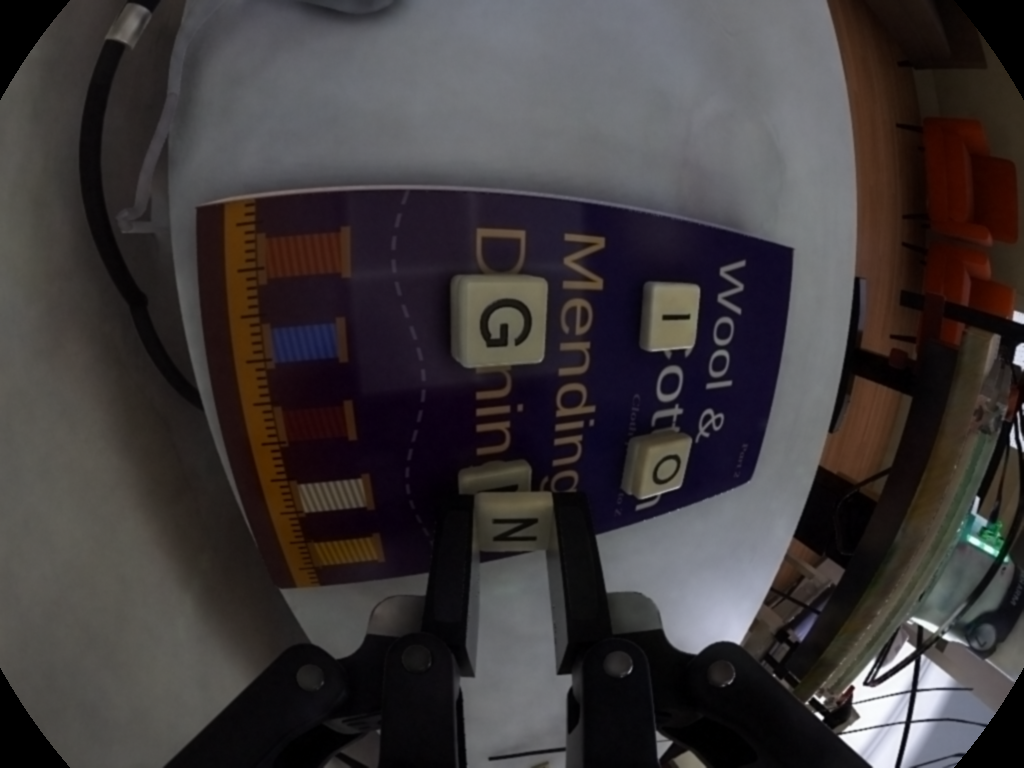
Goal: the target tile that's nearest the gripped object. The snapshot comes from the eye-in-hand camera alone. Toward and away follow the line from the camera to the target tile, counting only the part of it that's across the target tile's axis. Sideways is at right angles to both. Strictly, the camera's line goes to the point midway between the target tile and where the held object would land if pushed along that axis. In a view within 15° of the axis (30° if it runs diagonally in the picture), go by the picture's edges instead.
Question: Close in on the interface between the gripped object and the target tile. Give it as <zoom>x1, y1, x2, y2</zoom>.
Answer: <zoom>430, 420, 610, 600</zoom>
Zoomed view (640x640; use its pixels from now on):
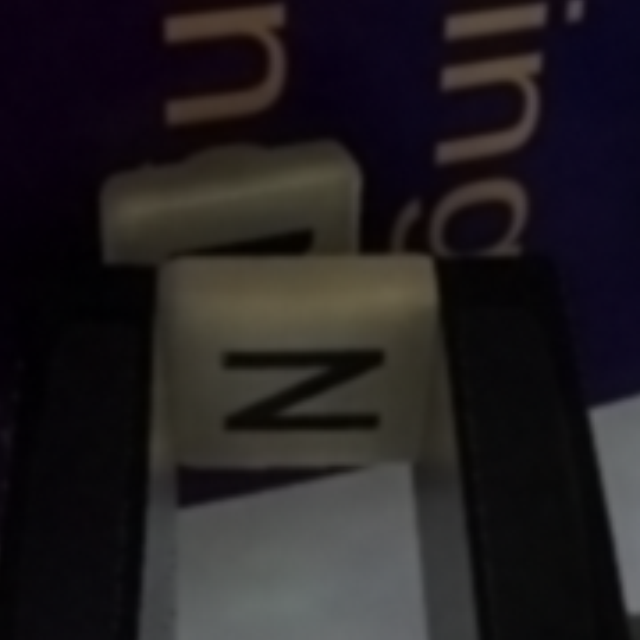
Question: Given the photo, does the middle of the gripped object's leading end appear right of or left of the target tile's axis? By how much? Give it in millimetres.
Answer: Right, 1.5 mm
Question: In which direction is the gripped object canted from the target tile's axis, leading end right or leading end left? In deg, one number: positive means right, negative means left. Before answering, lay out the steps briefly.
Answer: Leading end at (299, 346)
10 mm back along its center line: (303, 455)
If it were straight, that would be at (352, 431)
The difference has a component of 54.9 px left
At about 14.88 px/mm, that's 54.9 / 14.88 = 3.7 mm
Its tail end leans asin(3.7 / 10) = 22° that way, so its leading end points right
Answer: 22
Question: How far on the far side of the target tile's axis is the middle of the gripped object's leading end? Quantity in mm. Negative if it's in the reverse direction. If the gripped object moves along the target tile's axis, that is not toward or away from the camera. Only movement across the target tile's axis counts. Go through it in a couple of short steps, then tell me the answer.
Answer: Leading end at (299, 346), target tile at (242, 291)
Gap along the axis ≈ 6.2 mm
Pushed straight on, it lands at (270, 299)
Its miss has a component of 20.9 px farther from the camera
Scale that way ≈ 10.11 px/mm
Offset = 20.9 / 10.11 = 2.1 mm
Answer: 2.1
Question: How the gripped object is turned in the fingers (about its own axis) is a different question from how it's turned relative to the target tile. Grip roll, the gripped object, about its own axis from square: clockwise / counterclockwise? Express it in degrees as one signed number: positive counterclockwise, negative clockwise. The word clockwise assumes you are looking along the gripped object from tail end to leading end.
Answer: 1
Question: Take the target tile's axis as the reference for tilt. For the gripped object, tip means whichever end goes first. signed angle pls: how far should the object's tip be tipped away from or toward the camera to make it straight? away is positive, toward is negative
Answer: +2°
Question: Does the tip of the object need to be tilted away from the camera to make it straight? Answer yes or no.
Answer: yes
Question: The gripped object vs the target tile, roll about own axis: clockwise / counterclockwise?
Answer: Counterclockwise
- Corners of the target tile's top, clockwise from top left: (111, 203), (367, 160), (357, 366), (122, 414)
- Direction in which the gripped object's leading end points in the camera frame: [-0.02, -0.49, 0.87]
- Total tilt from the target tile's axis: 22°
